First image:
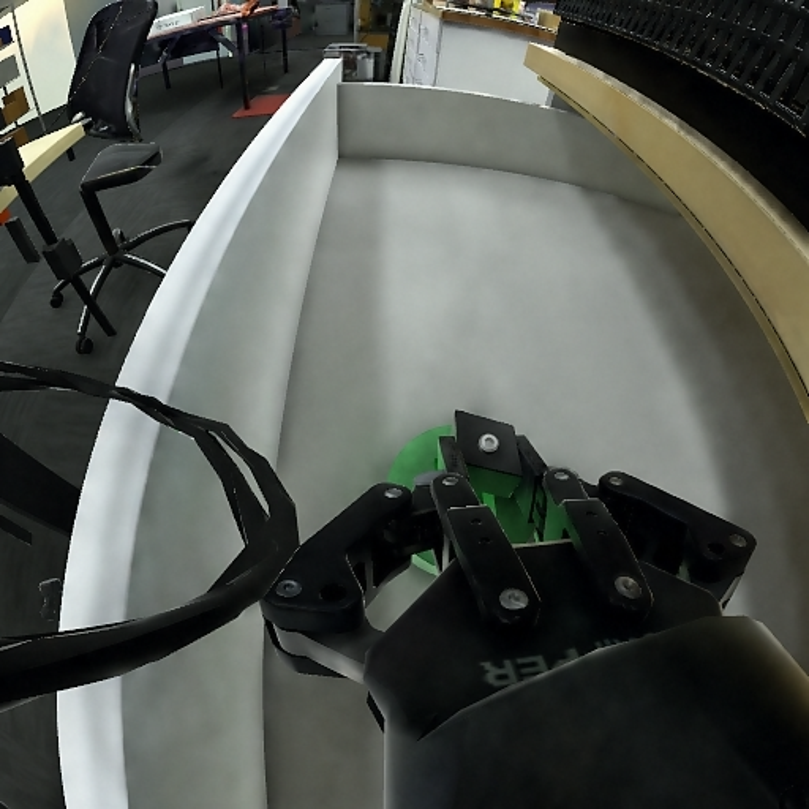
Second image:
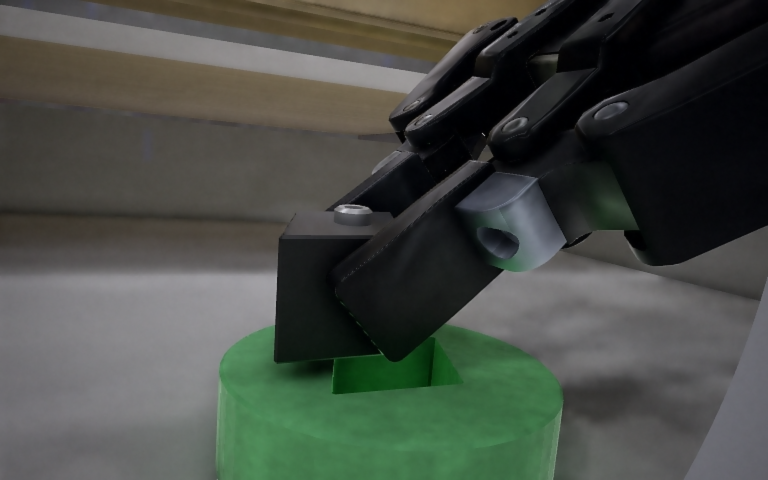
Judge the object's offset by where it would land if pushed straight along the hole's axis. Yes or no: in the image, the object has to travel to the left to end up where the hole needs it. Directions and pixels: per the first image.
Yes
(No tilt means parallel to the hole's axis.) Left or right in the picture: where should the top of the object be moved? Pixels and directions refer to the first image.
Right
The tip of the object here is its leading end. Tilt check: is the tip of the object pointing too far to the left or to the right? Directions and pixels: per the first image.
right
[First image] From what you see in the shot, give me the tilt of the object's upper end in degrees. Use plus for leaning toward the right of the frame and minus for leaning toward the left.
-4.8°
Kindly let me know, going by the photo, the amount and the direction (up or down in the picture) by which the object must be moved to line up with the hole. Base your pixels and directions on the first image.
Down, 11.2 mm
